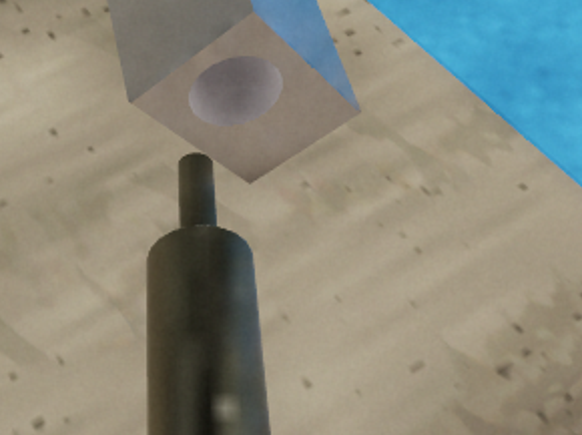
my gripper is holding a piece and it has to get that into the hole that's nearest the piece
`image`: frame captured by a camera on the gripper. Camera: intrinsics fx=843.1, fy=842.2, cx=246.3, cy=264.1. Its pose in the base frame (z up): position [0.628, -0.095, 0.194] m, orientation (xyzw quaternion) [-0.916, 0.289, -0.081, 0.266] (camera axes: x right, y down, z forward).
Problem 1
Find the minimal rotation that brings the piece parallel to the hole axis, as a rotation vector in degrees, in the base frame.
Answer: [3, -1, 9]
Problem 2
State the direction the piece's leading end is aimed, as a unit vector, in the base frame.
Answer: [0.51, 0.86, -0.07]
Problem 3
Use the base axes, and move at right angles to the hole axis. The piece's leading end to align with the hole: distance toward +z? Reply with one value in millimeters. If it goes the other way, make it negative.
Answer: -6.4
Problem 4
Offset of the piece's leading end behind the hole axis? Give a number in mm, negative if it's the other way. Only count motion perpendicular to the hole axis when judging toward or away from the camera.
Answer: -8.5
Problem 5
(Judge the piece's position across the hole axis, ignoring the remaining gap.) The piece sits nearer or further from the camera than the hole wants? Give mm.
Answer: Nearer, 8.5 mm.
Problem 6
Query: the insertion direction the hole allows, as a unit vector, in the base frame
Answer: [0.38, 0.93, 0.00]
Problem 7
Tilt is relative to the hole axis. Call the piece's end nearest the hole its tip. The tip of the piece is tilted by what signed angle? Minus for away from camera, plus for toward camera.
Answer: -5°
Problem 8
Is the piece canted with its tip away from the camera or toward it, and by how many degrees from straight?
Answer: Tip away from the camera, 5°
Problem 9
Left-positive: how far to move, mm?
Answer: -13.7 mm
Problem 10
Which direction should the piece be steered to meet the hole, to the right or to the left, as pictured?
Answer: It should be steered to the right.
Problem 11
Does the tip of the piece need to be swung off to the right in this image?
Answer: No.
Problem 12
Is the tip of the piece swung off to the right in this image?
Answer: Yes.
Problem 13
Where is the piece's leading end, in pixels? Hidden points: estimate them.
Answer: (195, 164)
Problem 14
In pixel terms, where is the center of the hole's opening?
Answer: (236, 92)
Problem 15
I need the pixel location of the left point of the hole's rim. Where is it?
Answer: (189, 105)
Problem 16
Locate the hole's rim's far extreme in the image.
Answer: (243, 123)
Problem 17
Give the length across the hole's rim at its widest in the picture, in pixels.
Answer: 96 px
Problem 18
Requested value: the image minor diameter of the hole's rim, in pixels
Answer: 66 px
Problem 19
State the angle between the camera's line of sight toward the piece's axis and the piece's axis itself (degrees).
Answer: 47°
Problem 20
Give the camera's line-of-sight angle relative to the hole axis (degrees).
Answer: 47°
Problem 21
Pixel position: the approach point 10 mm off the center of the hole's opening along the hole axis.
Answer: (245, 122)
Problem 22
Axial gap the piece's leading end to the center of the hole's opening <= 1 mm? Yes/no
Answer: No
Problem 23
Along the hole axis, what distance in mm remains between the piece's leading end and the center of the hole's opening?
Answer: 25.3 mm
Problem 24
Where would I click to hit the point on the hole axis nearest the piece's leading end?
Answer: (259, 170)
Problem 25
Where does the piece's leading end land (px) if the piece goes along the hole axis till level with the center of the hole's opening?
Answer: (175, 84)
